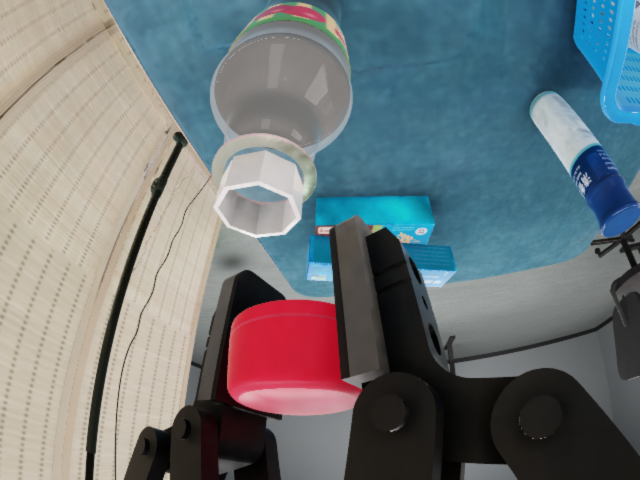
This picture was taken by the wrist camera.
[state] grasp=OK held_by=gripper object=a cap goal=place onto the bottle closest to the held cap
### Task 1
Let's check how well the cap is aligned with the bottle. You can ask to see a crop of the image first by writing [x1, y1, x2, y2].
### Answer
[160, 90, 510, 440]
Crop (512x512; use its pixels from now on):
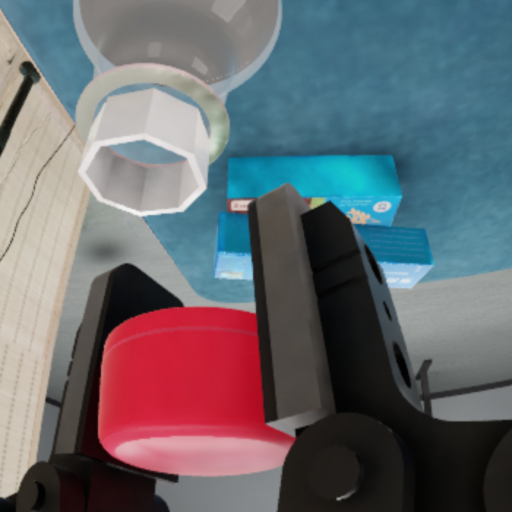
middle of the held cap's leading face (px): (204, 358)
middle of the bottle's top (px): (141, 179)
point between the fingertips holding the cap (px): (213, 288)
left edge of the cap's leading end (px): (104, 348)
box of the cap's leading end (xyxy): [105, 305, 304, 394]
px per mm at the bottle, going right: 5.1
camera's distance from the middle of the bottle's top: 8.7 cm
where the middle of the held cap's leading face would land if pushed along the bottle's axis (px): (213, 183)
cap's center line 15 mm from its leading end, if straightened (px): (200, 455)

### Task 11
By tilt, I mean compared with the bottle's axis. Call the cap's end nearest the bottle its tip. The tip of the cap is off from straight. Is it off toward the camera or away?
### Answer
away

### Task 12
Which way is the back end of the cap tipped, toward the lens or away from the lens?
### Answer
Toward the lens

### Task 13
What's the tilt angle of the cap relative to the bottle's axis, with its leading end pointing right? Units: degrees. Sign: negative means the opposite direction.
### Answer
0
